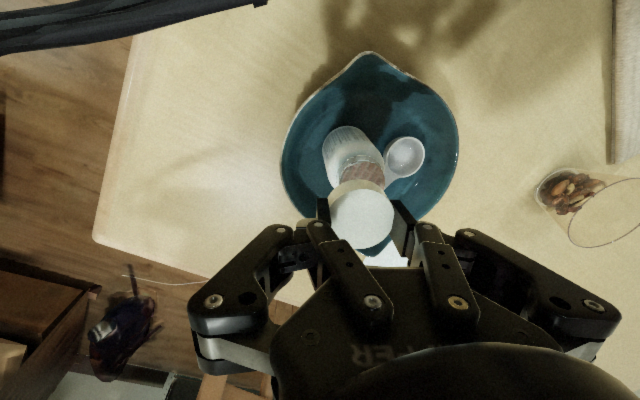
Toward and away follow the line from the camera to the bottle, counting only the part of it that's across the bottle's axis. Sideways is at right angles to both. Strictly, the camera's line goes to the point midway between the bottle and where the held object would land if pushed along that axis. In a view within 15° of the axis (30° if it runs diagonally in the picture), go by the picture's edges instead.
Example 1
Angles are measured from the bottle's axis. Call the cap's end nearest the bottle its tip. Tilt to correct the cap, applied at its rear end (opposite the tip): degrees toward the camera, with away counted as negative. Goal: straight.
-6°
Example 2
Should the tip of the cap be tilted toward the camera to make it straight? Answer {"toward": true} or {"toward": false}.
{"toward": true}
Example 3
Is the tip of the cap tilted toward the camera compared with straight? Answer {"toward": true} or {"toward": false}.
{"toward": false}
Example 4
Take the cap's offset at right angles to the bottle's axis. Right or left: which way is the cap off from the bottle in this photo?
It's off to the left.
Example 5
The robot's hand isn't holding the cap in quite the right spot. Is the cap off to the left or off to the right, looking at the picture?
It's off to the left.
